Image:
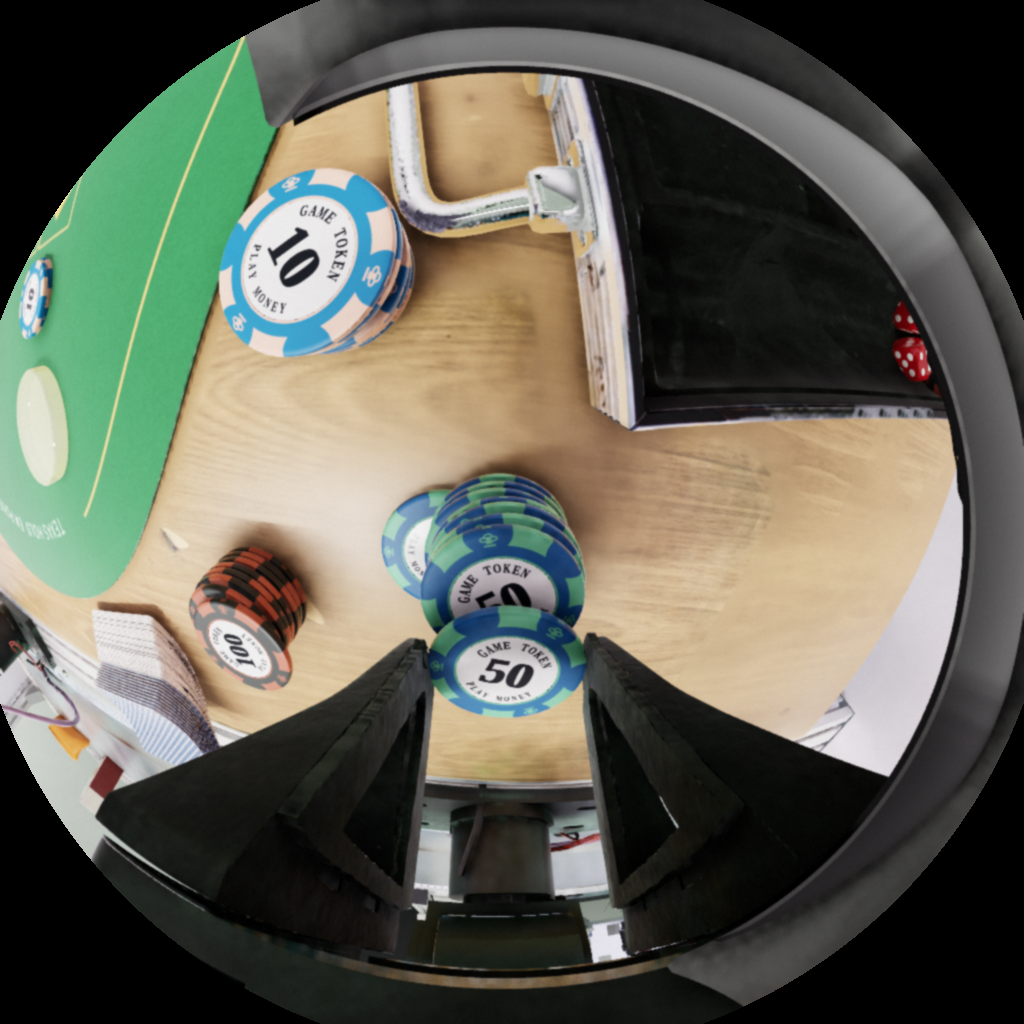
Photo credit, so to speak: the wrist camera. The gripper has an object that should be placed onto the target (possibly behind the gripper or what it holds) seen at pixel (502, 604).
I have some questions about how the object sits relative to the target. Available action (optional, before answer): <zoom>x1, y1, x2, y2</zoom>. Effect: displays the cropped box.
<zoom>300, 480, 650, 830</zoom>
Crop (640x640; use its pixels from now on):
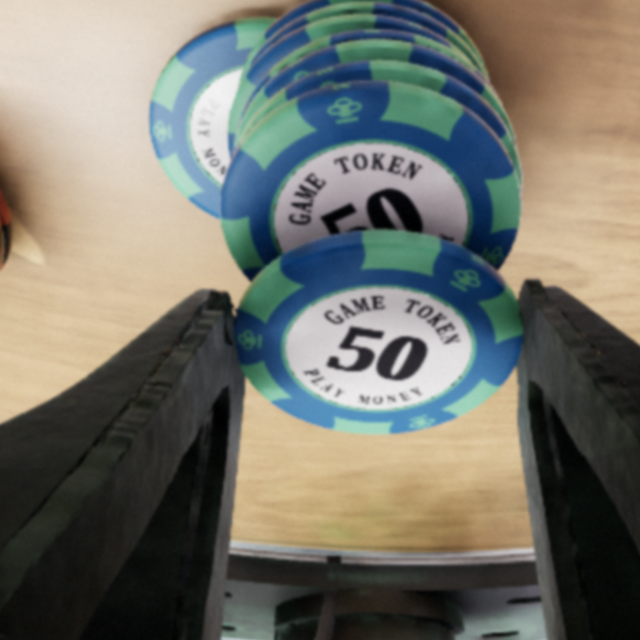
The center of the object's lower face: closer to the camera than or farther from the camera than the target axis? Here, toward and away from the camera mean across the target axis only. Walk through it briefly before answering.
Leading end at [378, 337], target at [371, 227]
Gap along the axis ≈ 4.3 mm
Pushed straight on, it lands at [377, 316]
Its miss has a component of 88.5 px farther from the camera
Scale that way ≈ 5.35 px/mm
Offset = 88.5 / 5.35 = 16.5 mm
Answer: Farther
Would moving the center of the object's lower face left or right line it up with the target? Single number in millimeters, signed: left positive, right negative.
0.5
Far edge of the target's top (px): [374, 332]
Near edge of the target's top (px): [366, 90]
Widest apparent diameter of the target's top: 305 px
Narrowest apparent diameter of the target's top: 240 px
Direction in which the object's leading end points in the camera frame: [-0.03, -0.40, 0.92]
